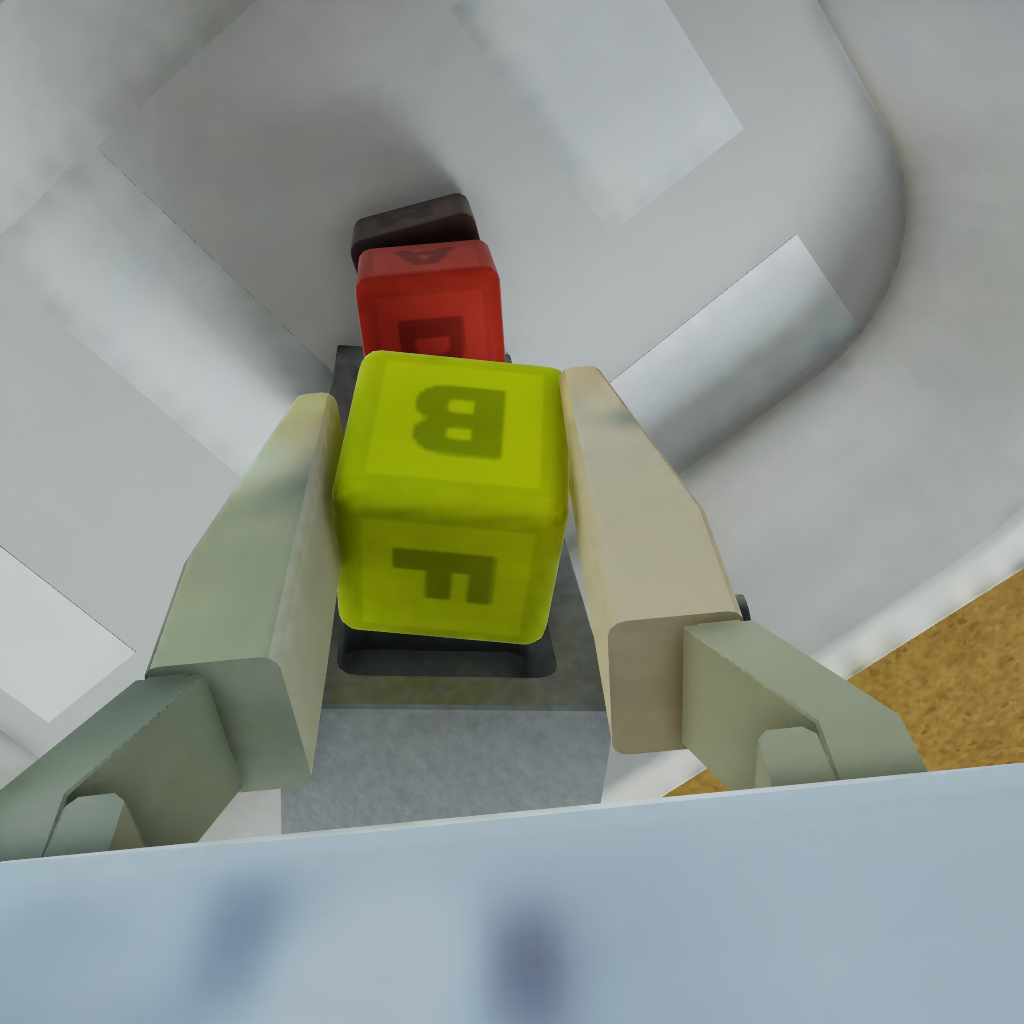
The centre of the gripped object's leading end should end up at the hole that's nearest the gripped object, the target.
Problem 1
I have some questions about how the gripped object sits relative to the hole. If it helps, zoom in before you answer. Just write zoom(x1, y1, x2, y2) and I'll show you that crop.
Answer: zoom(220, 330, 650, 760)
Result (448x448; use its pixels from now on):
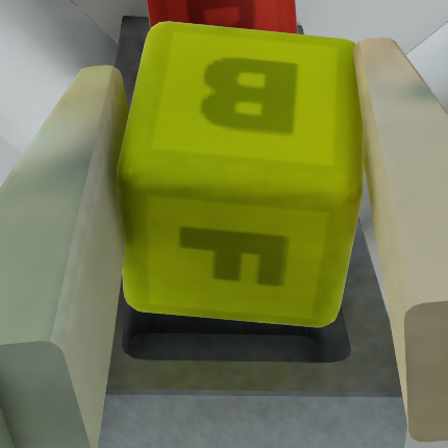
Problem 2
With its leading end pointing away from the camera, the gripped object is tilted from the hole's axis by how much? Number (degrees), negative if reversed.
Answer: +21
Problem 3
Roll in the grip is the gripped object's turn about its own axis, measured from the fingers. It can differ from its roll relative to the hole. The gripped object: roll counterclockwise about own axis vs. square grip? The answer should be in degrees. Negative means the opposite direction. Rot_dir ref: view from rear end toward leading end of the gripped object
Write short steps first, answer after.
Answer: Across its leading end, its midline runs from (140, 235) to (335, 253)
Square in the fingers, that would run from (139, 244) to (335, 245)
So it's rolled about 6° clockwise
So: -6
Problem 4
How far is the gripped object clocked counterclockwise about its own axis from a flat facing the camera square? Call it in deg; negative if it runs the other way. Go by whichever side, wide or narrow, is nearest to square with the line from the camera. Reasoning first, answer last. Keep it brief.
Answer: Across its leading end, its midline runs from (140, 235) to (335, 253)
Square to the camera, that would run from (140, 237) to (335, 251)
So it's rolled about 2° clockwise
So: -2
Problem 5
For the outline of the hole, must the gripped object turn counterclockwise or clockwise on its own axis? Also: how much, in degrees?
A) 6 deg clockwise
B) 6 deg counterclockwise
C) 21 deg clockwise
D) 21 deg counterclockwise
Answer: B
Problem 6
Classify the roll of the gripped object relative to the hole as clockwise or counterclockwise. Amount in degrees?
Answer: Clockwise, 6 deg
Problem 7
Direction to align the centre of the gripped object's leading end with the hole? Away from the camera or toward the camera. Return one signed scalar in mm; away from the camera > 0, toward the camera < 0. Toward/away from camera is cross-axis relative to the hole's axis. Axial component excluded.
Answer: +0.1
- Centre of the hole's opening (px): (234, 297)
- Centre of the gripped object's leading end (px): (238, 244)
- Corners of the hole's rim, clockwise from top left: (131, 240), (327, 246), (354, 362), (120, 359)
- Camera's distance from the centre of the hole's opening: 18.8 cm
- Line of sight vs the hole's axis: 57 deg
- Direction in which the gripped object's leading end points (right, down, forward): [-0.09, 0.67, 0.74]
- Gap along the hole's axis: 10.6 mm
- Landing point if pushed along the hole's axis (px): (234, 297)
